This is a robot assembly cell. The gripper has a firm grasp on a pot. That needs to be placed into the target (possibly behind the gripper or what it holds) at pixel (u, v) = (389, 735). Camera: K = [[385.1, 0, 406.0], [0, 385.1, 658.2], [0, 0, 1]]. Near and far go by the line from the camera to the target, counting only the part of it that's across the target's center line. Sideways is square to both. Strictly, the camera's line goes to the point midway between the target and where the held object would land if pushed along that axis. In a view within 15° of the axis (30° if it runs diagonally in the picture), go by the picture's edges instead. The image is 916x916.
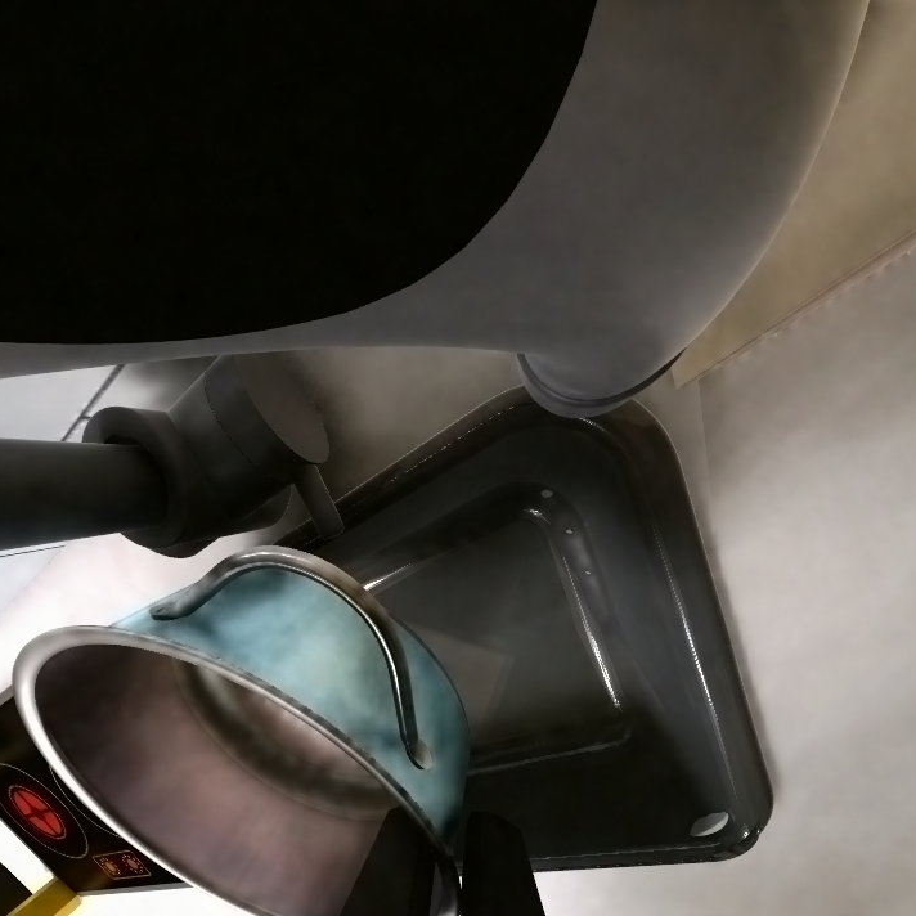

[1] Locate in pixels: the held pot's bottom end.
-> (323, 702)

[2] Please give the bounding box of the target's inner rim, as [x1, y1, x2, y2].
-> [133, 356, 759, 883]

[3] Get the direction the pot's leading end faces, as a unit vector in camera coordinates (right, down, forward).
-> [0.30, -0.56, 0.77]

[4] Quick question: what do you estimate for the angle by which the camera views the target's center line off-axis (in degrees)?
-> 42

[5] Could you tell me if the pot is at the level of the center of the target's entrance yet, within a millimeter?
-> no

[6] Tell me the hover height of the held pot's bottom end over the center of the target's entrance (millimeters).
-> 22.3

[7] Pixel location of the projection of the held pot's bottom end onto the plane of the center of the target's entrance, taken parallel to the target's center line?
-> (349, 674)

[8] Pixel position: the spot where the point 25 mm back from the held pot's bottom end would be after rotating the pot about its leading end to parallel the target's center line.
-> (283, 743)

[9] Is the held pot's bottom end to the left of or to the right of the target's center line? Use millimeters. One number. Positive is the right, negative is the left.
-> -29.0

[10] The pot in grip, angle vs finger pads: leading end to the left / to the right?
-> right

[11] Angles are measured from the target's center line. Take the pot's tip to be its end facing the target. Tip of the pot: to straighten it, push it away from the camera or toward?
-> Away

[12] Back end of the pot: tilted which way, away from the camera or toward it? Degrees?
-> Away from the camera, 7°

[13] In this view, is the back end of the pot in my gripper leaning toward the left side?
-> No

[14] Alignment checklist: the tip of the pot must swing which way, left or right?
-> right

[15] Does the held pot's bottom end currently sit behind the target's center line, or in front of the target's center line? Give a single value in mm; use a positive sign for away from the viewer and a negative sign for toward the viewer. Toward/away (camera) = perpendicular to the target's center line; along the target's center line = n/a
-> -14.0

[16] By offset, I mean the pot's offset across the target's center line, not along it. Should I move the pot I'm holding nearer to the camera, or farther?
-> I should move it farther.
